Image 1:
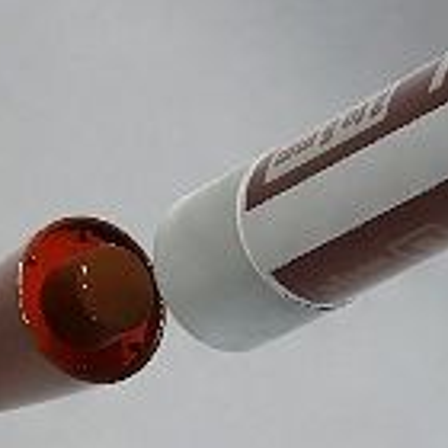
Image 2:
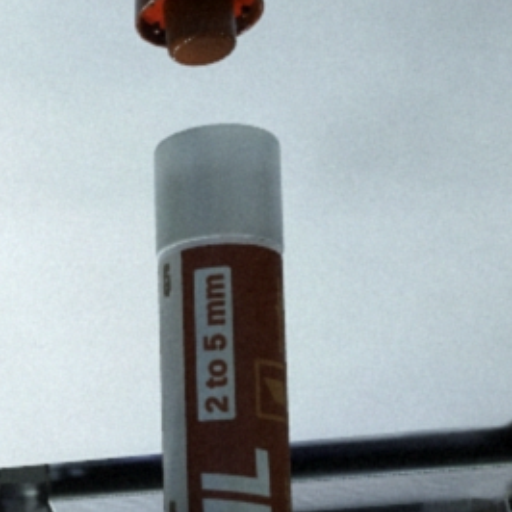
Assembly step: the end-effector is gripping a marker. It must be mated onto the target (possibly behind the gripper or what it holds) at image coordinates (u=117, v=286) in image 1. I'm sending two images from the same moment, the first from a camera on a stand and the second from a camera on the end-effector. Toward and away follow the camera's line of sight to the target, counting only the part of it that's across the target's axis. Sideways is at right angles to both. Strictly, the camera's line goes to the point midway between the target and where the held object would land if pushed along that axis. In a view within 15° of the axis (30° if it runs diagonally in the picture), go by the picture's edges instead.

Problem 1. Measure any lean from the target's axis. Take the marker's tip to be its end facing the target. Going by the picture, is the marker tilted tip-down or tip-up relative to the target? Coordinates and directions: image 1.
tip-down

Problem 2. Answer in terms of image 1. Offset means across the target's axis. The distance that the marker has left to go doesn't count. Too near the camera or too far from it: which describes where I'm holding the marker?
Too far from it.

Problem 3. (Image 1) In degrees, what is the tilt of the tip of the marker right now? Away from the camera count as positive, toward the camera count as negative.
-3°

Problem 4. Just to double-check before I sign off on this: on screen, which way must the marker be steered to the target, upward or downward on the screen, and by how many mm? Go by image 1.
Upward, 3 mm

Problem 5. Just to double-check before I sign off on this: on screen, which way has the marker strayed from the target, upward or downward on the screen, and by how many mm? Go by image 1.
Downward, 3 mm
